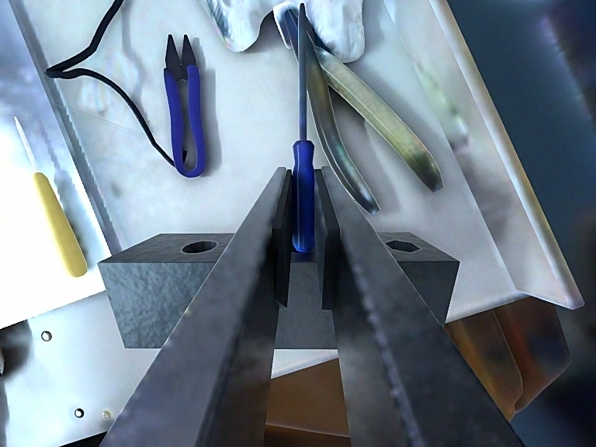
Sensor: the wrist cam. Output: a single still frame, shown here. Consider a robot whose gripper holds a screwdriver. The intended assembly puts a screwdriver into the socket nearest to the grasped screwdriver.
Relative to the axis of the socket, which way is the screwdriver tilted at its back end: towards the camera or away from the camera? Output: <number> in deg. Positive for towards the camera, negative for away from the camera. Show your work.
If it were straight, the screwdriver would be seen about 66° from end-on
It's seen about 66° from end-on
Its back end leans 66 - 66 = 0°
So: 0
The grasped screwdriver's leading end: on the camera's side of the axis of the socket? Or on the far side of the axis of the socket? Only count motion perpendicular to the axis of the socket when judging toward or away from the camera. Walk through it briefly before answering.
Leading end at [304, 249], socket at [300, 246]
Gap along the axis ≈ 0.8 mm
Pushed straight in, it lands at [304, 250]
Its miss has a component of 4.2 px towards the camera
Scale that way ≈ 0.78 px/mm
Offset = 4.2 / 0.78 = 5.4 mm
So: camera's side
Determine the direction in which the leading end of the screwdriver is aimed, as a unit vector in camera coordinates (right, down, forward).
[0.01, 0.96, 0.29]
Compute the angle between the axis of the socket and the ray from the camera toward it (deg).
67
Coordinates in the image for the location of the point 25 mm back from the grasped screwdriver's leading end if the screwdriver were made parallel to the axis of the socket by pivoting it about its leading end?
[304, 199]
